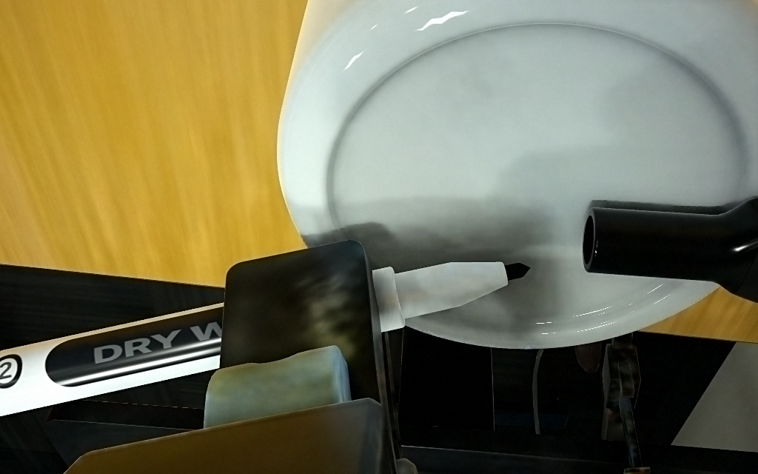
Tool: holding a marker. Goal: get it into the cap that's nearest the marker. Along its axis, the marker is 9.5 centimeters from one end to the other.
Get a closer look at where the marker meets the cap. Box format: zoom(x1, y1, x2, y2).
zoom(370, 80, 740, 450)
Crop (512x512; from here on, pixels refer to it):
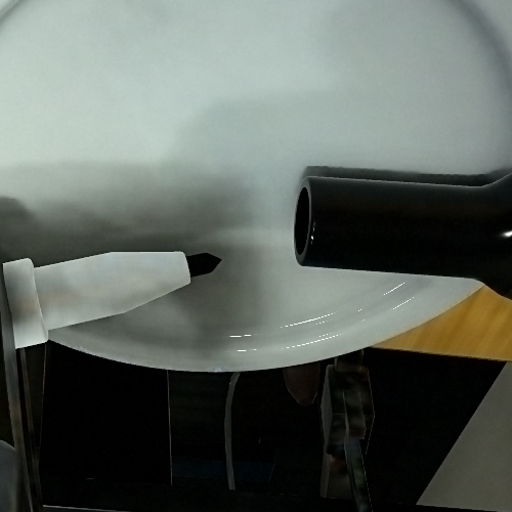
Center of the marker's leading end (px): (222, 259)
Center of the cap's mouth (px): (302, 220)
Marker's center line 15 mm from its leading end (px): (91, 288)
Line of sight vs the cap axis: 79°
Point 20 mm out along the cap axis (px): (118, 208)
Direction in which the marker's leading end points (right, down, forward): [0.97, -0.22, -0.06]
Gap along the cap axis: 8.0 mm
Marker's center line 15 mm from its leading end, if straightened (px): (88, 250)
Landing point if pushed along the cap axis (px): (294, 264)

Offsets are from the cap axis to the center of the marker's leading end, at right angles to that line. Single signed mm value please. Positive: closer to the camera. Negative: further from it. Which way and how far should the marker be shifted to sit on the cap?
2.8

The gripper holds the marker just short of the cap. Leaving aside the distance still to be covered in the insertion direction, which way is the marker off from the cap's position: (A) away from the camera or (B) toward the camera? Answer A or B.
A

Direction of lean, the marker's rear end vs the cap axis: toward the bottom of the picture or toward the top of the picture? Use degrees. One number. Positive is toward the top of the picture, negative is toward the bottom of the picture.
-16

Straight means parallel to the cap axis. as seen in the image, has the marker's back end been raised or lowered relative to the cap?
it's been lowered.
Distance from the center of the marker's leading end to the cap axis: 5.6 mm
